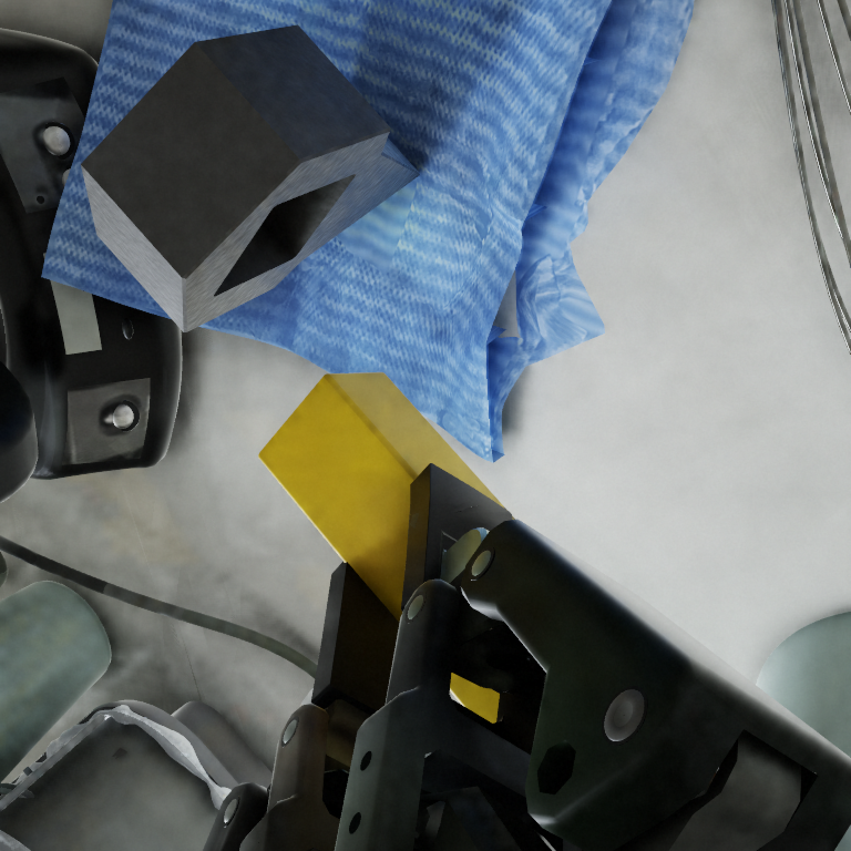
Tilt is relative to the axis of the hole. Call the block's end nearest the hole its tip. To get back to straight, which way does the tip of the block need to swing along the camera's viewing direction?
Toward the camera

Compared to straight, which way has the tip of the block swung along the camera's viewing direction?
Away from the camera

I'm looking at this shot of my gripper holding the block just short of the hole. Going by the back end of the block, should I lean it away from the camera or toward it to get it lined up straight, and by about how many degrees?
Away from the camera, 14°

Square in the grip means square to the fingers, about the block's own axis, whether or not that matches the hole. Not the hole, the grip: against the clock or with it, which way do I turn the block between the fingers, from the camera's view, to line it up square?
against

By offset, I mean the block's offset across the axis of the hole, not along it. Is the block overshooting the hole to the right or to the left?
left

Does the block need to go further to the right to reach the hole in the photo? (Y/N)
Y

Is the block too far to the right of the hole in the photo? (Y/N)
N

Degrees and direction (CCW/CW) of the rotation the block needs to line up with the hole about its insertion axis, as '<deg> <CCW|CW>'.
19 CCW

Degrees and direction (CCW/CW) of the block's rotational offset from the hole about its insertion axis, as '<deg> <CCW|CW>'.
19 CW

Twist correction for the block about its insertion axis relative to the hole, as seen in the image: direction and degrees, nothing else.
counterclockwise 19°
